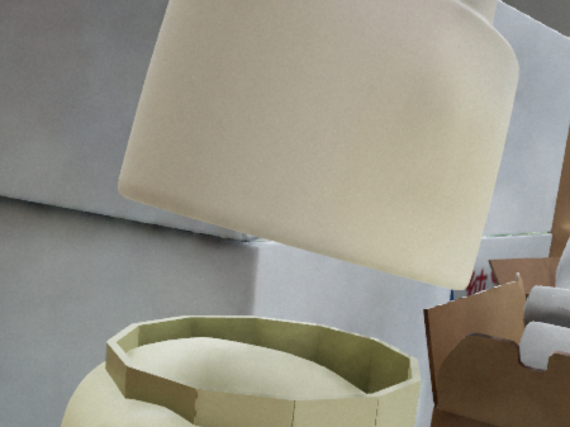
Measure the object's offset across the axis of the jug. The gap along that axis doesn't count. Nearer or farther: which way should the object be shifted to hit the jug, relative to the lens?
Nearer

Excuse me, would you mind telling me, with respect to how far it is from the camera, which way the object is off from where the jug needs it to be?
Too far from the camera

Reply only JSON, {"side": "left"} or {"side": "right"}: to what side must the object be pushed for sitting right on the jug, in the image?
{"side": "left"}

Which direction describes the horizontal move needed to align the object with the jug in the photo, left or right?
Left

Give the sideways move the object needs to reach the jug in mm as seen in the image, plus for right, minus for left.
-2.5 mm

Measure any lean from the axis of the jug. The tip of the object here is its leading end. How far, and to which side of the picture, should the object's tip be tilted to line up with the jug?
9° to the right

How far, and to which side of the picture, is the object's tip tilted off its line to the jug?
9° to the left

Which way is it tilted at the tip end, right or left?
left

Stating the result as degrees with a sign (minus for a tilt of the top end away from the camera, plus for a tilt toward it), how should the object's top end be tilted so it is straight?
+7°

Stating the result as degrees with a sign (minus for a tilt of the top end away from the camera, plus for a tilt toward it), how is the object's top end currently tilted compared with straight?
-7°
